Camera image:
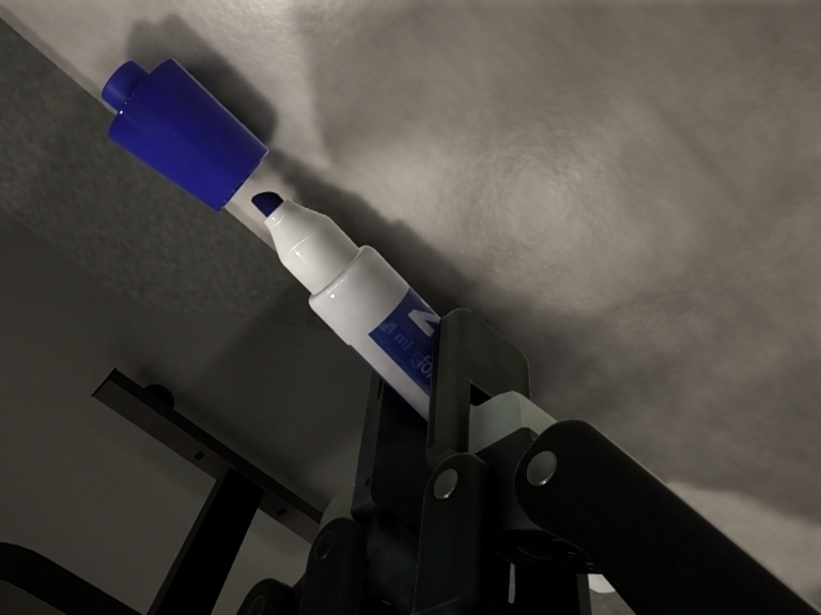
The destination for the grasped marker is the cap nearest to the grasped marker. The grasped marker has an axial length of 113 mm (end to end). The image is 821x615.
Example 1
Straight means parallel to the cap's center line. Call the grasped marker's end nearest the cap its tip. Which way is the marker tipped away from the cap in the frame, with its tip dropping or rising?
rising
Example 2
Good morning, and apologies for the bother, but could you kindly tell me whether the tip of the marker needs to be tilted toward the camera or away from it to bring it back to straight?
Toward
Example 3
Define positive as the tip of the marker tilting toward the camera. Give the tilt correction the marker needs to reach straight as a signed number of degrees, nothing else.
3
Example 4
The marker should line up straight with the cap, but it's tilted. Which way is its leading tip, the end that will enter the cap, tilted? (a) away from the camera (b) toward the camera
a
